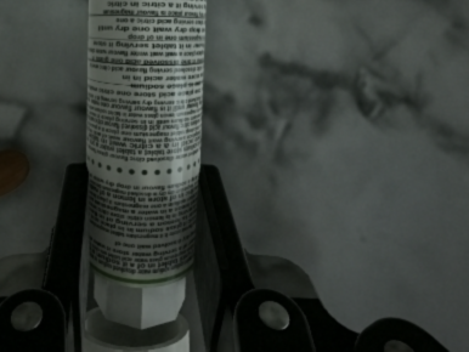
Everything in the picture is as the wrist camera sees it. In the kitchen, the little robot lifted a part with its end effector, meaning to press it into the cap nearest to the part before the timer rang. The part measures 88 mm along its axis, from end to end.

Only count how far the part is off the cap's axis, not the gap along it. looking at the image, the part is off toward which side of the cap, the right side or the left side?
the right side
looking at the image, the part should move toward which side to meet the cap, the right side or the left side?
the left side
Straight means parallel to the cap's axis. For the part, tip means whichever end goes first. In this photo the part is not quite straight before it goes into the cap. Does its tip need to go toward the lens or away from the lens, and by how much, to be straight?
Toward the lens, 14°
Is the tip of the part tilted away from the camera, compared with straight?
Yes
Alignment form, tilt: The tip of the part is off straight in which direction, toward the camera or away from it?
The tip is off straight by 14° away from the camera.
